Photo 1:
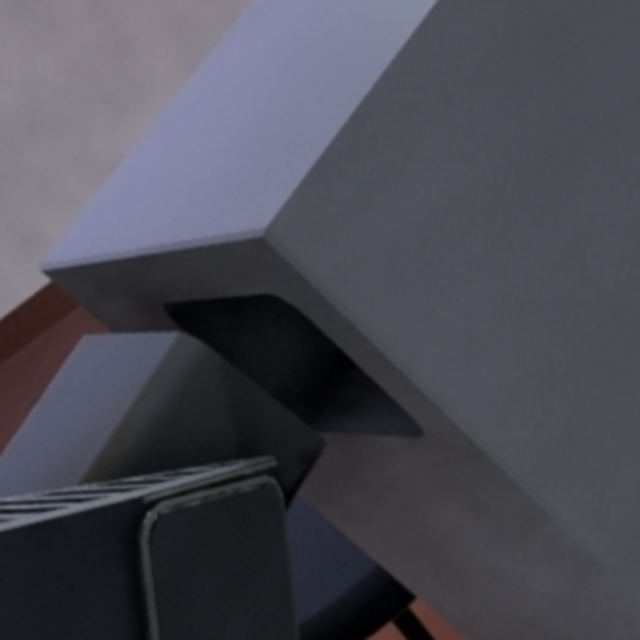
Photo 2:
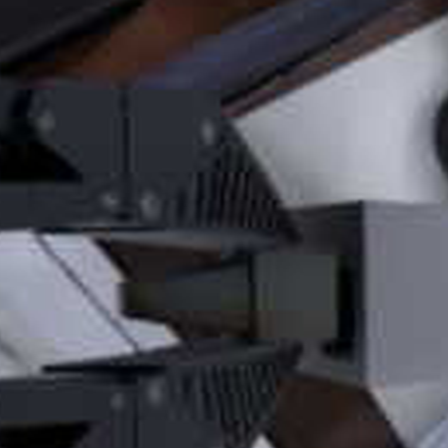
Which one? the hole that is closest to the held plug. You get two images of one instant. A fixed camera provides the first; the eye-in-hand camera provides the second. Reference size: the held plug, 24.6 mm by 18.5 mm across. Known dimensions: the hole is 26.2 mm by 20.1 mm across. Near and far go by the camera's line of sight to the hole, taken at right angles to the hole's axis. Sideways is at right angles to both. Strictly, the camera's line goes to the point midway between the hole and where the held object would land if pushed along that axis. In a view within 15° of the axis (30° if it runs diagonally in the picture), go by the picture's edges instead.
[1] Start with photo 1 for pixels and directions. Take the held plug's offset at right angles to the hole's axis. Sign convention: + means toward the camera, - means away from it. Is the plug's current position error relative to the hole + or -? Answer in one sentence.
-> The error is -.
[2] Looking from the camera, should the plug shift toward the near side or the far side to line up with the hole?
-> Near side
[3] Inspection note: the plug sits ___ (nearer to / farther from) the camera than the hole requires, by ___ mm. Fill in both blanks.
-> Farther from, 4.7 mm
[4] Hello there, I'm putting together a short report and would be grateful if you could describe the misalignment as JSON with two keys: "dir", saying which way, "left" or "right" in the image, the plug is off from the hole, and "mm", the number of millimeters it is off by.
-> {"dir": "left", "mm": 5.4}
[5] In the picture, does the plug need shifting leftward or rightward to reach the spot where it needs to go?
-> It needs shifting rightward.
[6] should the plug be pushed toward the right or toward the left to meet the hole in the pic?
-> toward the right
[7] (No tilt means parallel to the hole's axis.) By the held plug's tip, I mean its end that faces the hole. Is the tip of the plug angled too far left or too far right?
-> Too far left
